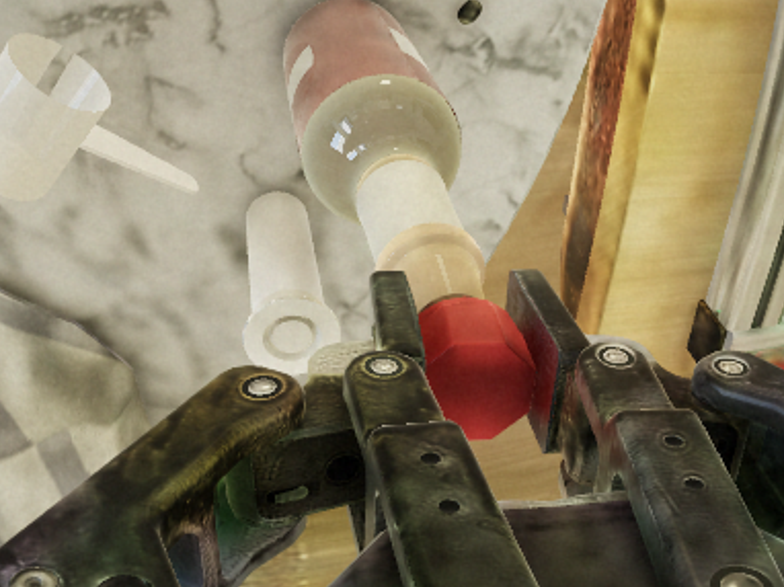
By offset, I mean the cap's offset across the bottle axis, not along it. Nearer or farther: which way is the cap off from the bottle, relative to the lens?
Nearer
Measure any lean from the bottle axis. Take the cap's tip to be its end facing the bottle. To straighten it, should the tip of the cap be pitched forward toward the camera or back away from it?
The tip should be pitched forward toward the camera.
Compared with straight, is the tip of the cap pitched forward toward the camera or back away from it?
The tip is pitched back away from the camera.
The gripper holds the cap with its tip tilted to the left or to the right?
The tip is tilted to the right.
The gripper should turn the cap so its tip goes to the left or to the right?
So the tip goes to the left.
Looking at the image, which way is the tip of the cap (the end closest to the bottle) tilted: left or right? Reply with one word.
right
